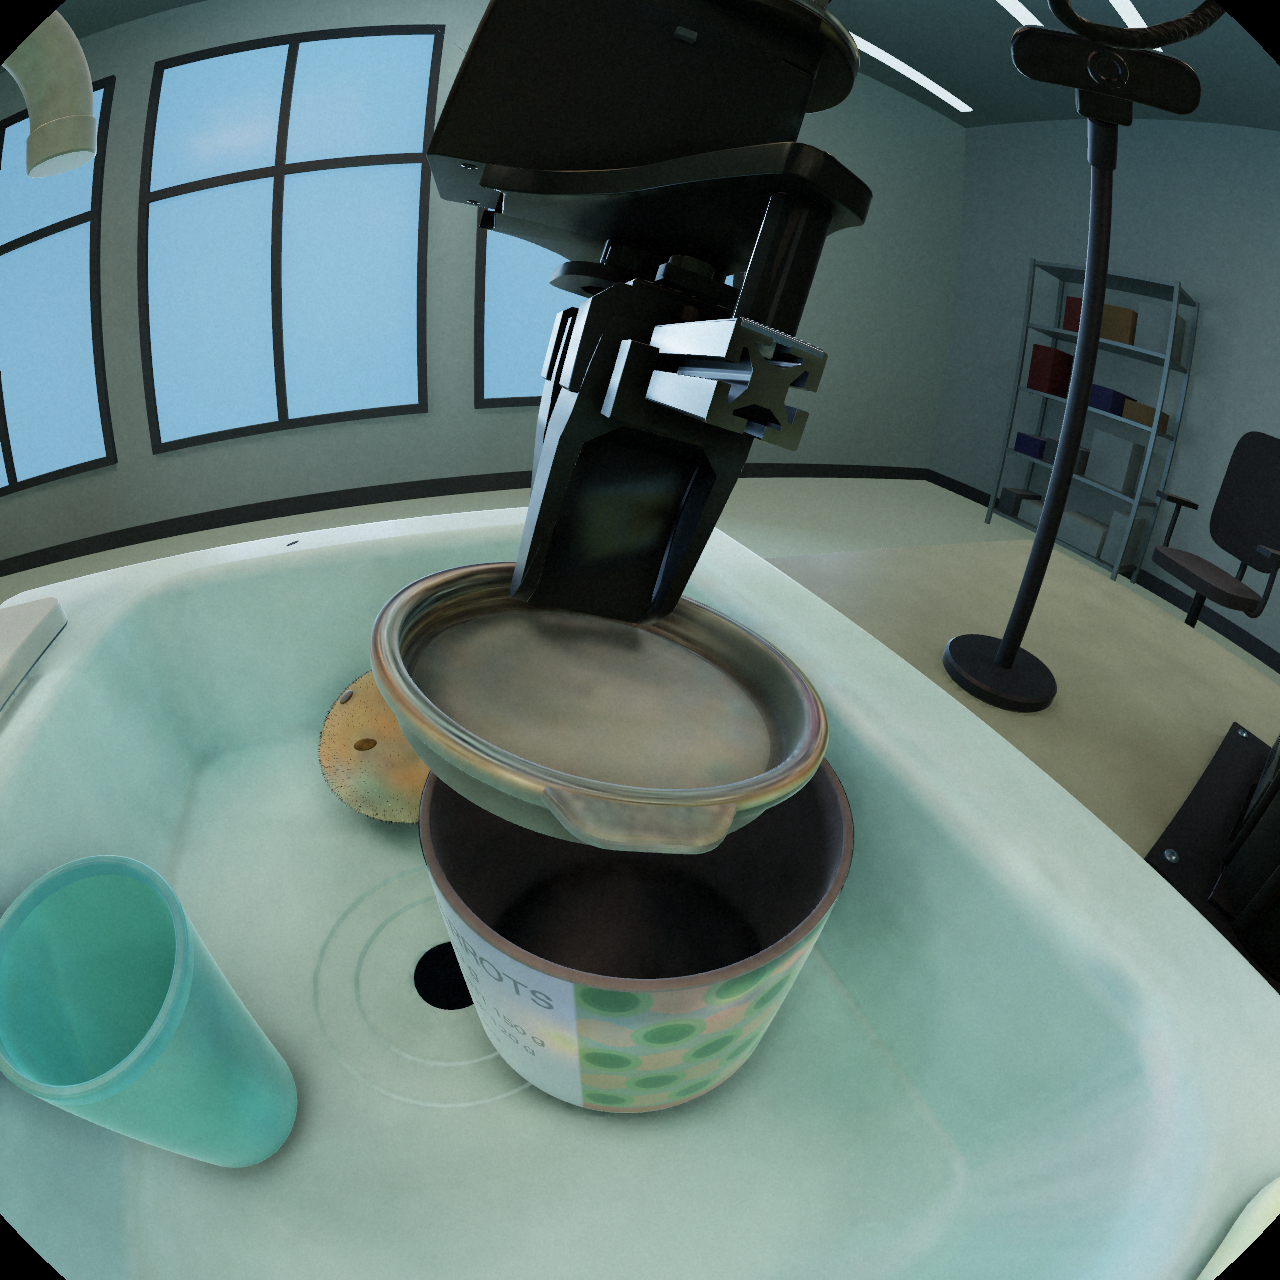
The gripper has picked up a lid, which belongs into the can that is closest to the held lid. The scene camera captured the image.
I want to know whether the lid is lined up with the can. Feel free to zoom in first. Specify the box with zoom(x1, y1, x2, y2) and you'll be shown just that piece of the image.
zoom(230, 390, 1000, 1160)
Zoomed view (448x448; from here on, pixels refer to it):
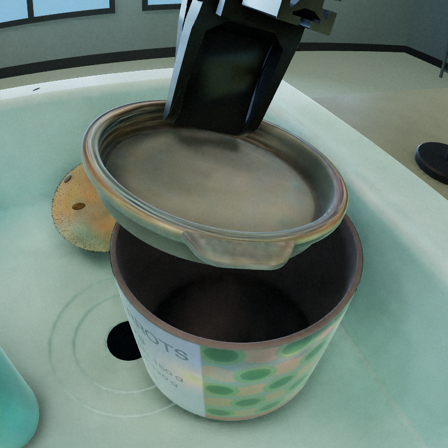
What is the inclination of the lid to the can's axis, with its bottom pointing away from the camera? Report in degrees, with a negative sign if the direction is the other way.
-5
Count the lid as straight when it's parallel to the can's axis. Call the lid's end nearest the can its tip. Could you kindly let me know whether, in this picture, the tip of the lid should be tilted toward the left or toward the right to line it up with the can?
The tip should be tilted toward the right.
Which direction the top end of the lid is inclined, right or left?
It is inclined to the right.
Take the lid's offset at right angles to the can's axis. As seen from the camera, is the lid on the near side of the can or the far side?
far
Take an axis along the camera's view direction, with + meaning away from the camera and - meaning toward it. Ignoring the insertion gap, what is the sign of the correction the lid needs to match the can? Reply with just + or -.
-
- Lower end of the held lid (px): (212, 182)
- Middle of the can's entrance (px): (238, 234)
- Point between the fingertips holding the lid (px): (201, 119)
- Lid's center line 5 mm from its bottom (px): (217, 165)
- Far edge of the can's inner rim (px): (237, 167)
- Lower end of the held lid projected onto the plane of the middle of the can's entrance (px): (212, 208)
